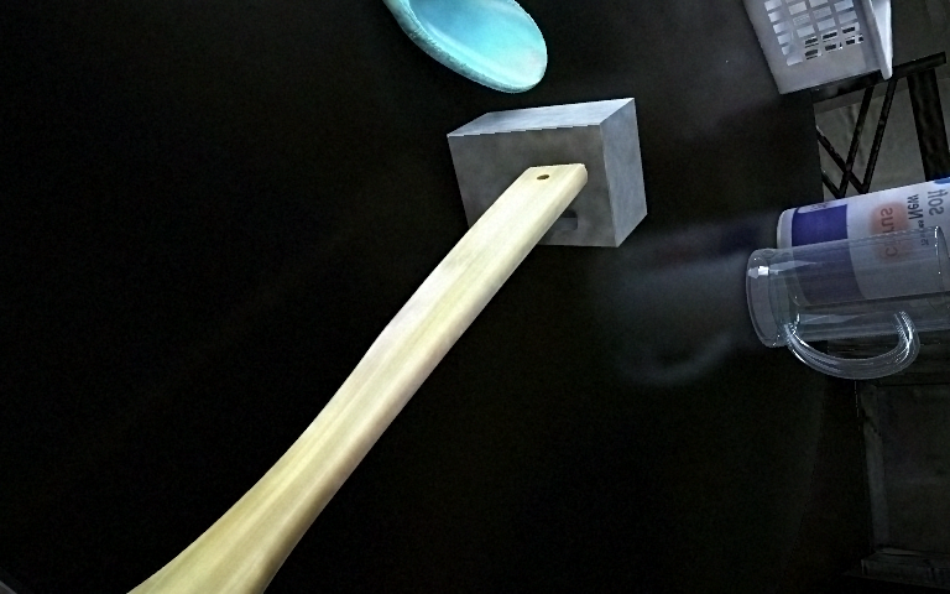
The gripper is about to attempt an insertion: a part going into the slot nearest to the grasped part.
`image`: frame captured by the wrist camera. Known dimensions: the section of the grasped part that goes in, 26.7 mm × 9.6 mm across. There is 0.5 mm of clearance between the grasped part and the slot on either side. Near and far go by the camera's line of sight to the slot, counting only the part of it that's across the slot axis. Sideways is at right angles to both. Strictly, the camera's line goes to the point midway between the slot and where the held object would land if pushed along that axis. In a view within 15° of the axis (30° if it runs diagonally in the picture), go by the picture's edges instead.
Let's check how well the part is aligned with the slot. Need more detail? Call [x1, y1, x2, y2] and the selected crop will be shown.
[360, 10, 650, 300]
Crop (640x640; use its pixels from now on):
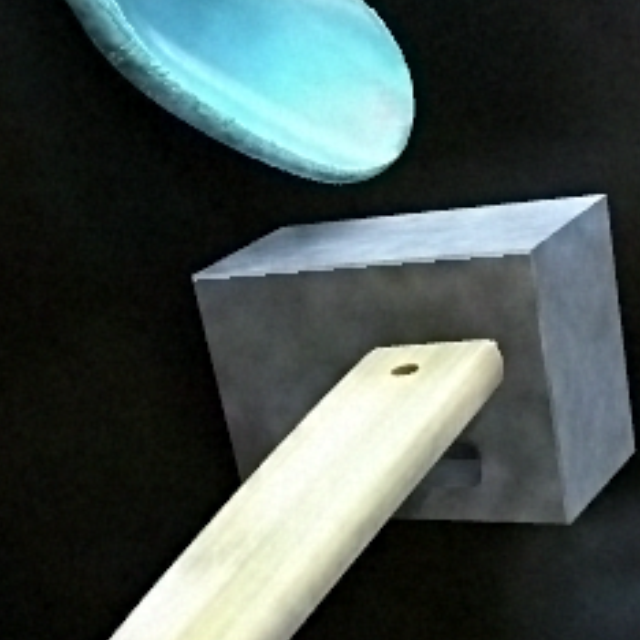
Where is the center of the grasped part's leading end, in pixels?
[437, 362]
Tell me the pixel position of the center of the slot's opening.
[418, 462]
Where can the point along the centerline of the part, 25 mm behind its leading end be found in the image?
[383, 427]
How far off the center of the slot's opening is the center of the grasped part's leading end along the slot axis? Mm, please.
9.6 mm
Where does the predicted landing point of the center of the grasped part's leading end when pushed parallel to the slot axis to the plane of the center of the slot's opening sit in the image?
[460, 344]
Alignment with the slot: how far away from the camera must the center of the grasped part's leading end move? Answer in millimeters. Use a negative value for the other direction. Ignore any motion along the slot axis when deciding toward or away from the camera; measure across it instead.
24.4
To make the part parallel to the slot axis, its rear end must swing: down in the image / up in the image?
up
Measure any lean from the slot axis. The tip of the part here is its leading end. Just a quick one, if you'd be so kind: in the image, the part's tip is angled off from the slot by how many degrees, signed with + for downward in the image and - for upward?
-7°
